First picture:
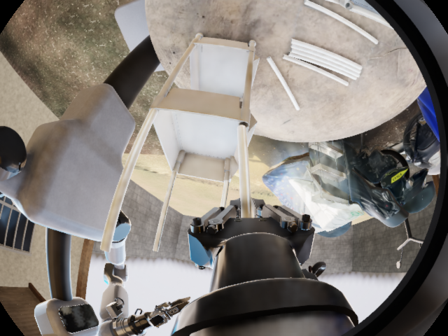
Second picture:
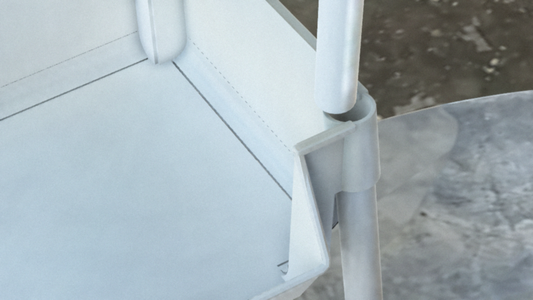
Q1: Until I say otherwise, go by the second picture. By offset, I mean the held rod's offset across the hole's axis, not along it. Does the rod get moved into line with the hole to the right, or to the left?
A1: right
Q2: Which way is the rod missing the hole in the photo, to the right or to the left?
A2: It's missing it to the left.
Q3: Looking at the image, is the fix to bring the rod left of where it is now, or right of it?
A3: The fix is to bring it right.
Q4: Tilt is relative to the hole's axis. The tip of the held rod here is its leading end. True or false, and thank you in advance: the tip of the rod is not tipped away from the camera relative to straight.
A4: False
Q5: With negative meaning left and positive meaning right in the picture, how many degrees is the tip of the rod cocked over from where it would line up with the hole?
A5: -6°
